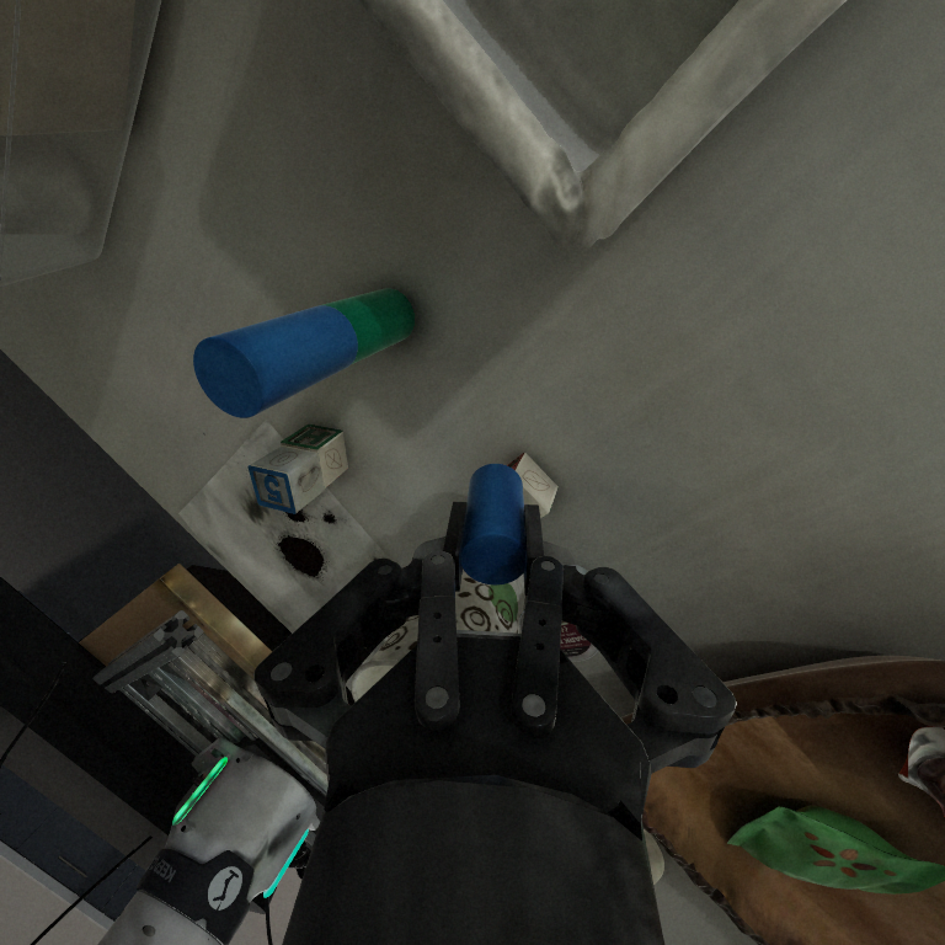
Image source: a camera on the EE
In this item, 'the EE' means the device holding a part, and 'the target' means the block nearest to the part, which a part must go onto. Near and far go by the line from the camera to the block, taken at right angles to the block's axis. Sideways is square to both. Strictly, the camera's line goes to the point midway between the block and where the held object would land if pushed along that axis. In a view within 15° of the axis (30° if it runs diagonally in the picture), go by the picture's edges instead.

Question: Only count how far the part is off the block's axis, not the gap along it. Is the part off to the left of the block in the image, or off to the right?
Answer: It's off to the left.
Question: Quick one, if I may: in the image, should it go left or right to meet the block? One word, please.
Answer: right
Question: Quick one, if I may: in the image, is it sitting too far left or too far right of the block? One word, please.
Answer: left
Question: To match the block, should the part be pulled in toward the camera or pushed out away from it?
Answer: Pushed out
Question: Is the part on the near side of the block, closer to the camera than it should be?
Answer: Yes
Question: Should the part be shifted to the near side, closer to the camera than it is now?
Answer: No
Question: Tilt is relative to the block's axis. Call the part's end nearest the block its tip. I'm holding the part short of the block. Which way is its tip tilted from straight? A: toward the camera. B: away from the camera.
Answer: B
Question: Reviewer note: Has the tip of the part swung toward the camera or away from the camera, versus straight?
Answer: The tip has swung 6° away from the camera.
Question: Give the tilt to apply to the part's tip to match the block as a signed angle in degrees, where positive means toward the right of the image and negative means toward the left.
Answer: +15°
